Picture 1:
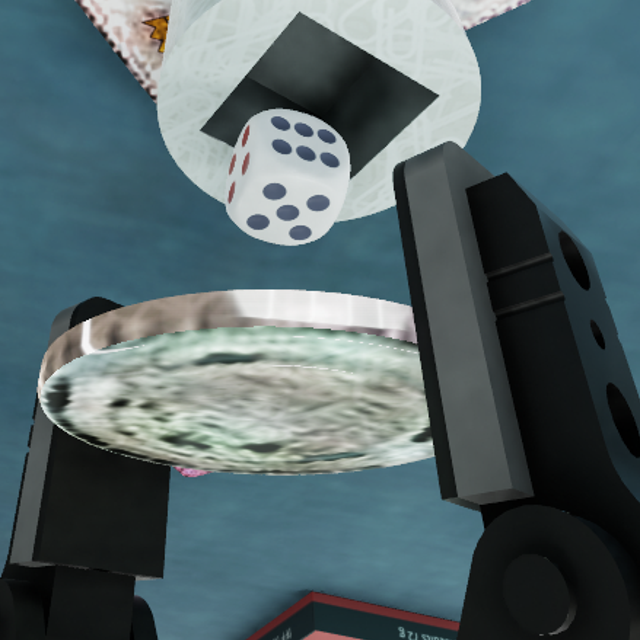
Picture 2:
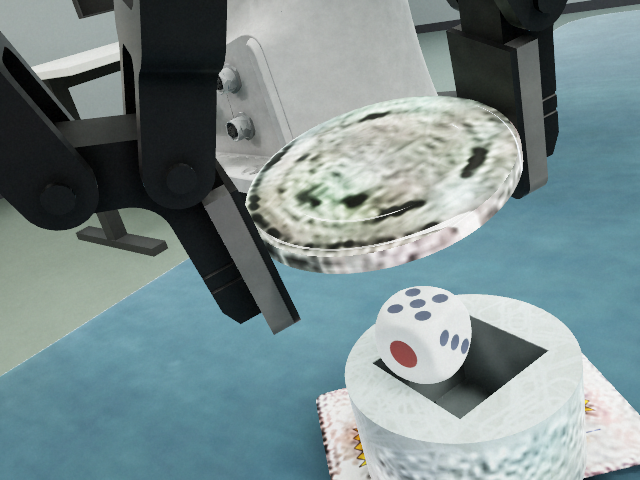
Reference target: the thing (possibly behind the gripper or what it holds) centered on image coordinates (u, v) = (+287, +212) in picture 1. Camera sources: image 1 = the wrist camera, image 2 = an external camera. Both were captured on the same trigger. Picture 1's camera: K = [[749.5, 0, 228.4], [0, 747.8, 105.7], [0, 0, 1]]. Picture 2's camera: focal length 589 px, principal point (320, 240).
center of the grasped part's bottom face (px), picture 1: (270, 388)
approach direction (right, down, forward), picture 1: [0.02, -0.62, 0.78]
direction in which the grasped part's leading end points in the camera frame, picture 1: [0.03, -0.78, 0.63]
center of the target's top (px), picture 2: (417, 303)
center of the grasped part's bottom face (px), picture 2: (378, 178)
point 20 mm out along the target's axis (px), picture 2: (403, 228)
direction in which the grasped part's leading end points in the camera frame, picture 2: [0.30, 0.76, 0.58]
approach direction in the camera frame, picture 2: [0.23, 0.88, 0.41]
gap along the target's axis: 32.1 mm
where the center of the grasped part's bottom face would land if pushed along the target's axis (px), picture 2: (403, 302)
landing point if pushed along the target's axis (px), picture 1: (266, 211)
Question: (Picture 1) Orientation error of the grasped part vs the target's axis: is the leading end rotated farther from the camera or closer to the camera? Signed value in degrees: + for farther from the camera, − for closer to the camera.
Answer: -12
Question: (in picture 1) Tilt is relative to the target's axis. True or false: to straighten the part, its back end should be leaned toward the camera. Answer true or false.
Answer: true
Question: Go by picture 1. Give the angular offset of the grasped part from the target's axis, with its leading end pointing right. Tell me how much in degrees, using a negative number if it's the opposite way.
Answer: 1
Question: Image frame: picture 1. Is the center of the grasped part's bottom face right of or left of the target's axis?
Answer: left
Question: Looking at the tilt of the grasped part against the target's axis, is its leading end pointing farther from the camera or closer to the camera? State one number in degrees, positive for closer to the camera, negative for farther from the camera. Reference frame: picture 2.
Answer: -12
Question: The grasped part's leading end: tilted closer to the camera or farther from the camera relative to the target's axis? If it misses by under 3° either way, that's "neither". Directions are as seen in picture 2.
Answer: farther
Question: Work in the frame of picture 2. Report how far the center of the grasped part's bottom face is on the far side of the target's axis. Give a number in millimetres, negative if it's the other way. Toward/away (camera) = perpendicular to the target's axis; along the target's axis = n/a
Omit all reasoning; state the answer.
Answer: 1.3
